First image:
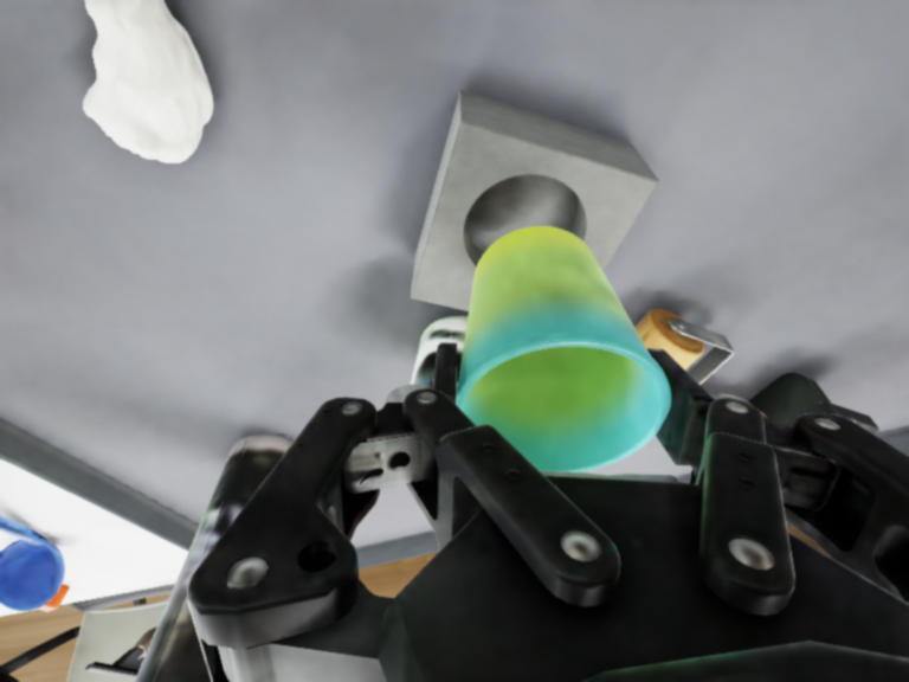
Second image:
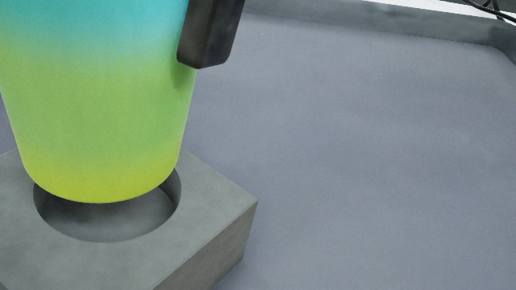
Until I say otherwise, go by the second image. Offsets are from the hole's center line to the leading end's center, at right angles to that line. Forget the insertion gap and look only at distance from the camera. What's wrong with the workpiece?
Too close to the camera.

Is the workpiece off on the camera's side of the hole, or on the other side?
the camera's side

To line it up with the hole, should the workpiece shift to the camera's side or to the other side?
the other side

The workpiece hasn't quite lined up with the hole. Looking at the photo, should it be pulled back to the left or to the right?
It should be pulled back to the right.

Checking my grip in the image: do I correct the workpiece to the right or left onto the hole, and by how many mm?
Right, 2 mm
